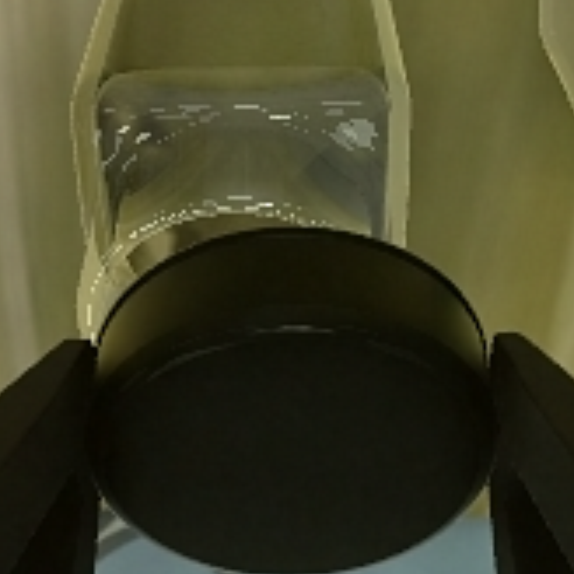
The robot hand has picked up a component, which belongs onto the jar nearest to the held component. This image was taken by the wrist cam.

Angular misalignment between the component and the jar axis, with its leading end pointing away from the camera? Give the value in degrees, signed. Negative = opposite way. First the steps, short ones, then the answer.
If it were straight, the component would be seen about 47° from end-on
It's seen about 46° from end-on
Its tail end leans 47 - 46 = 1° closer to the camera, so its leading end points farther from the camera
Final answer: 1
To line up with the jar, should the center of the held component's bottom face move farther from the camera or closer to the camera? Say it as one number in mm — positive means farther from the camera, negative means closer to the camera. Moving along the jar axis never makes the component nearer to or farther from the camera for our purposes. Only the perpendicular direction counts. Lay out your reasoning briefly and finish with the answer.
Leading end at [290, 378], jar at [240, 327]
Gap along the axis ≈ 6.1 mm
Pushed straight on, it lands at [290, 340]
Its miss has a component of 12.7 px farther from the camera
Scale that way ≈ 6.23 px/mm
Offset = 12.7 / 6.23 = 2.0 mm
Final answer: -2.0
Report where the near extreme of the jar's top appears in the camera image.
[238, 194]
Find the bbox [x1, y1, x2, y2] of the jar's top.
[76, 194, 407, 435]
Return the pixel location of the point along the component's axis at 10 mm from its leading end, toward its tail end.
[292, 447]
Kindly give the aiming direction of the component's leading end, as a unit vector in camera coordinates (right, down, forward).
[0.01, -0.50, 0.87]
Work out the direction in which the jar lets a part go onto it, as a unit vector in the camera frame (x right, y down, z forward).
[0.01, -0.51, 0.86]
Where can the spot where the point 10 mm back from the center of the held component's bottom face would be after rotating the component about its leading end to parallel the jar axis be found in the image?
[291, 448]
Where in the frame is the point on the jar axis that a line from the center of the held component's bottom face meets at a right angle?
[238, 365]
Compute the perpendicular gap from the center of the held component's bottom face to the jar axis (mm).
6.1
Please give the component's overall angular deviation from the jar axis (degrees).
1
